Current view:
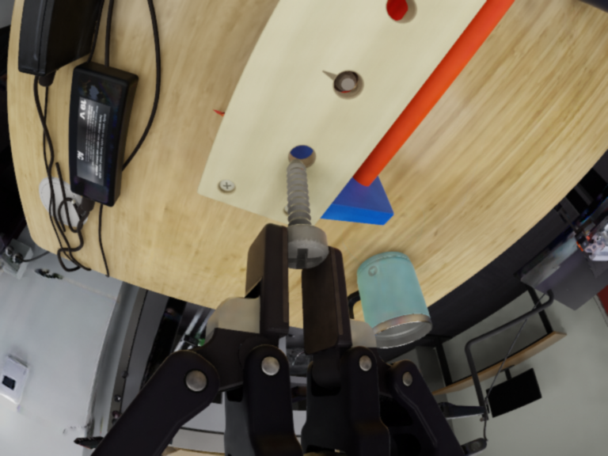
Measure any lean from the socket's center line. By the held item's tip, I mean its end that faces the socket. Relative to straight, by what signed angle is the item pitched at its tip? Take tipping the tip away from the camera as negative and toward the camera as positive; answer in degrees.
+10°

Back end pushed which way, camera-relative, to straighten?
Toward the camera.

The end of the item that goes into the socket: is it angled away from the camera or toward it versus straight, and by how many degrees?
Toward the camera, 10°

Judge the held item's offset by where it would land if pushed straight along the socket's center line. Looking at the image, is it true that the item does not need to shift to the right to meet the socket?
No

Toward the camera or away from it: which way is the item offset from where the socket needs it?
Away

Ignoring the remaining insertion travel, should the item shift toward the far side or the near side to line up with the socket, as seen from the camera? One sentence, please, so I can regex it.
It should shift toward the near side.

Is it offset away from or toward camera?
Away
